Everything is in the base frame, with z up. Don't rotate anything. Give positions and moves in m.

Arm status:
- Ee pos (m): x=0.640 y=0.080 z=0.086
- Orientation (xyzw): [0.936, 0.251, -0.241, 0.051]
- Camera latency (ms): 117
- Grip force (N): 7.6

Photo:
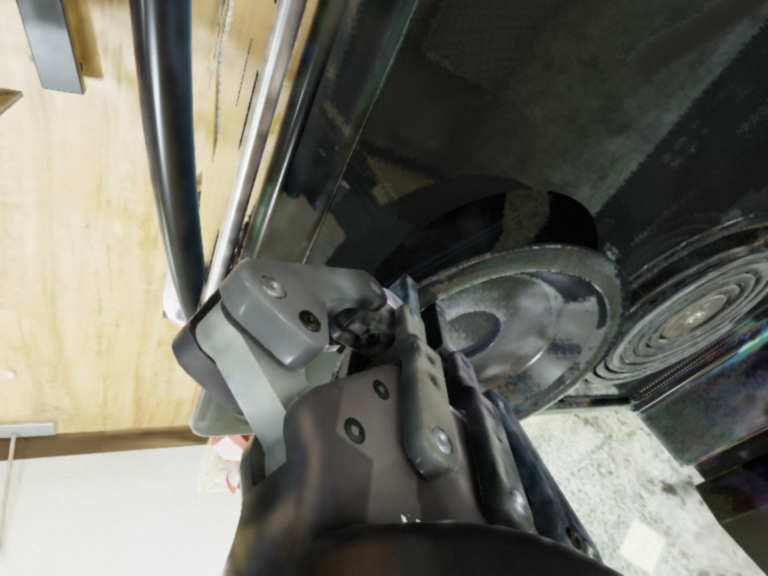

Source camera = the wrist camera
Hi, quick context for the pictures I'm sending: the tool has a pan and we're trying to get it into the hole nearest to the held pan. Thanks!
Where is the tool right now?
x=0.640 y=0.080 z=0.086

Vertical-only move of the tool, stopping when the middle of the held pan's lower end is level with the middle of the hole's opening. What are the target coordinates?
x=0.640 y=0.080 z=0.078
